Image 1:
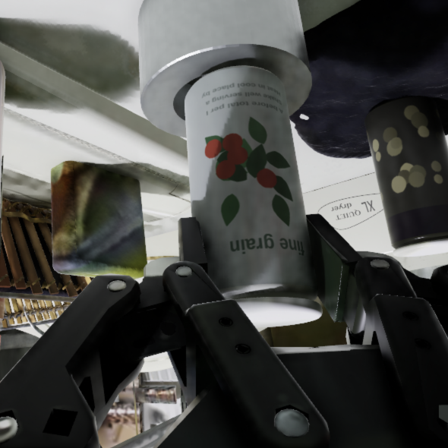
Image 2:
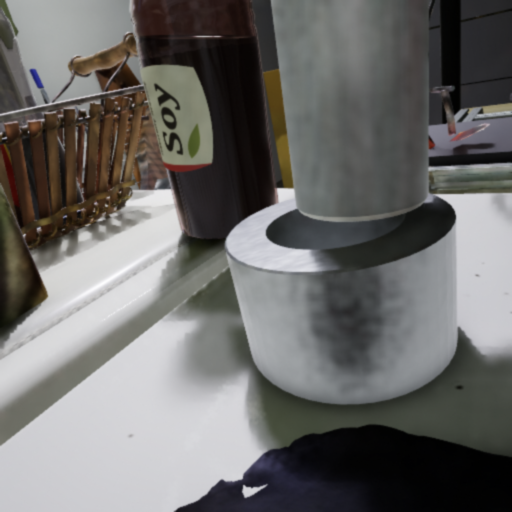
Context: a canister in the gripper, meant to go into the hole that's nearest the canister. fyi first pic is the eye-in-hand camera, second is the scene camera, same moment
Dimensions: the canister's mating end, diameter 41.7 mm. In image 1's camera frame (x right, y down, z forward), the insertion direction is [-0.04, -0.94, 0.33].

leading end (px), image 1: (233, 95)
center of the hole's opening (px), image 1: (224, 101)
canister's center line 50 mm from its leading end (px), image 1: (244, 206)
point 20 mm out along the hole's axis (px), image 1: (228, 141)
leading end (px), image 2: (360, 204)
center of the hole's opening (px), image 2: (332, 220)
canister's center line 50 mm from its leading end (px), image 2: (348, 35)
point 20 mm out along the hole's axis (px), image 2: (324, 161)
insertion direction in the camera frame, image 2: [0.20, 0.90, 0.39]
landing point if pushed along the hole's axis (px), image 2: (361, 214)
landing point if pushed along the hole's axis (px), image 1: (232, 88)

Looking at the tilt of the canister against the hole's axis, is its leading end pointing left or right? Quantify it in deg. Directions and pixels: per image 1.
right, 1°

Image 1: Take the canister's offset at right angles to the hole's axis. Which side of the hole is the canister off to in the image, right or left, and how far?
Right, 4.1 mm

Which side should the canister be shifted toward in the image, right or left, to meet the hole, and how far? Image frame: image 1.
Left, 4.1 mm

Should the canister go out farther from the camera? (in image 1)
Yes

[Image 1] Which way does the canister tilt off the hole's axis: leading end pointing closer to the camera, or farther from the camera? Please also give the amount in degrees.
farther, 3°

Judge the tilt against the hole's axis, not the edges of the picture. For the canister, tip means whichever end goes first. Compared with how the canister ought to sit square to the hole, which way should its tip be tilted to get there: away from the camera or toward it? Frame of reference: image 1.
Toward it

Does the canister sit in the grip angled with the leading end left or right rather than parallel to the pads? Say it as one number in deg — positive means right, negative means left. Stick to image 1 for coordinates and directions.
1

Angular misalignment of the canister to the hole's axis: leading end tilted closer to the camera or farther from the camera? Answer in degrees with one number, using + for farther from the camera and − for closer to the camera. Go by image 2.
-3

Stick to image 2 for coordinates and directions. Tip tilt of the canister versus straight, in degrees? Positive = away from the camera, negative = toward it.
-3°
